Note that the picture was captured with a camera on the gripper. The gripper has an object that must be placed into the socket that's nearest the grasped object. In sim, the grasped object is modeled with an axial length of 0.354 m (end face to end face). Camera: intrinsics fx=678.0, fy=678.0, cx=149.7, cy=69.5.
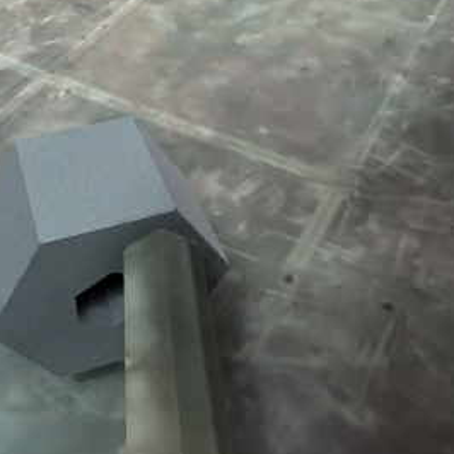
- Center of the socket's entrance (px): (113, 300)
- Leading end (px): (161, 258)
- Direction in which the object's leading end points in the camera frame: [-0.05, -0.46, 0.88]
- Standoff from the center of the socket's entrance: 3.2 mm
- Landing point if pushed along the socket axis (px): (157, 248)
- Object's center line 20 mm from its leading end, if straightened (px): (189, 324)

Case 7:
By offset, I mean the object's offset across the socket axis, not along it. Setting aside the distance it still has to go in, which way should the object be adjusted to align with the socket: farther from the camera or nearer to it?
Farther

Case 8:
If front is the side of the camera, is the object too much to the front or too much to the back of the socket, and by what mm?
Too much to the front, 13.5 mm.

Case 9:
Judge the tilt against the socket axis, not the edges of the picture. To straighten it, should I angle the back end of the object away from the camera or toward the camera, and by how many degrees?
Away from the camera, 11.0 degrees

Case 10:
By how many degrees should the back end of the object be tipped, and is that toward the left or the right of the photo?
13.0°, toward the right.

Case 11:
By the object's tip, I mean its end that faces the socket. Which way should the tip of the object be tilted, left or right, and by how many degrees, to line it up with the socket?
Left, 13.0 degrees

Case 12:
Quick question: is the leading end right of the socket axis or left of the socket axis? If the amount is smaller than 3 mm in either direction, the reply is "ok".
Right

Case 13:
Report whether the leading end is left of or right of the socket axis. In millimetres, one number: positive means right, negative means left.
15.5
